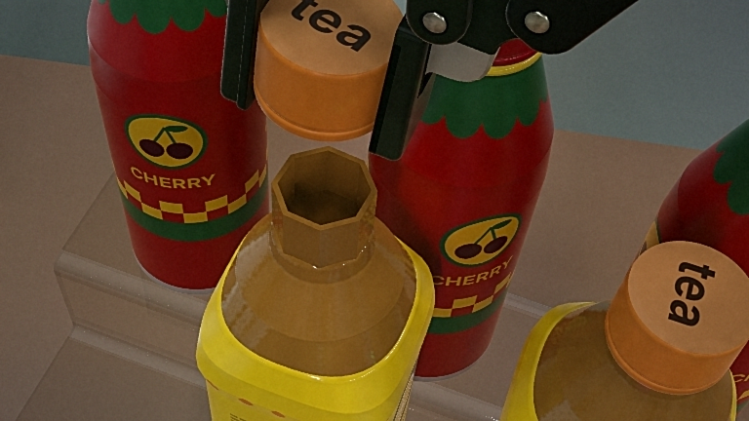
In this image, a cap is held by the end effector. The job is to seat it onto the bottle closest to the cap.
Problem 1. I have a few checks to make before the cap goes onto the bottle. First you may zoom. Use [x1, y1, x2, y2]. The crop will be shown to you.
[190, 0, 530, 340]
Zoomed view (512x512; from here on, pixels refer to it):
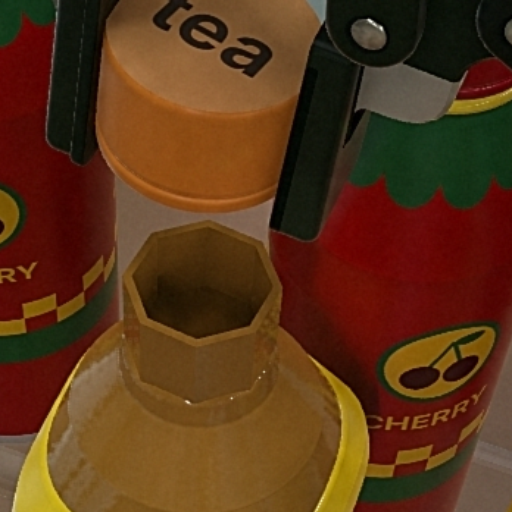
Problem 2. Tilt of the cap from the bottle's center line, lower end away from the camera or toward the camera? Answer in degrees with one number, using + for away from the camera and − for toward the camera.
-1.2
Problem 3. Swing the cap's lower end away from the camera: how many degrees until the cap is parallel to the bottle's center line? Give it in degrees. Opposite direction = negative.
+1.2
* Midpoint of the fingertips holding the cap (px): (201, 154)
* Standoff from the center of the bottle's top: 30.5 mm
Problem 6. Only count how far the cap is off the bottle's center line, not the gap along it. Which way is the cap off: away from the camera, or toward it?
away
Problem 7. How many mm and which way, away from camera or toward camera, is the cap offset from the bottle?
3.6 mm away from the camera.
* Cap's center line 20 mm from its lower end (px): (216, 36)
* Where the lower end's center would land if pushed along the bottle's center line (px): (197, 263)
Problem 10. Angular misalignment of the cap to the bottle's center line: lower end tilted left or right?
Left
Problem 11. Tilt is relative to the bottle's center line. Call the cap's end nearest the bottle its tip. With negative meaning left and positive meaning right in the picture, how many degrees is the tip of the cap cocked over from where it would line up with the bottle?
-4.2°
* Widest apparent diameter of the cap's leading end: 213 px
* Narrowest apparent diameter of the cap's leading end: 154 px
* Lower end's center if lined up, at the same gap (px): (207, 155)
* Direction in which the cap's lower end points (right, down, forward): [-0.14, 0.59, 0.79]
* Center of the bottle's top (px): (202, 281)
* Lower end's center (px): (201, 136)
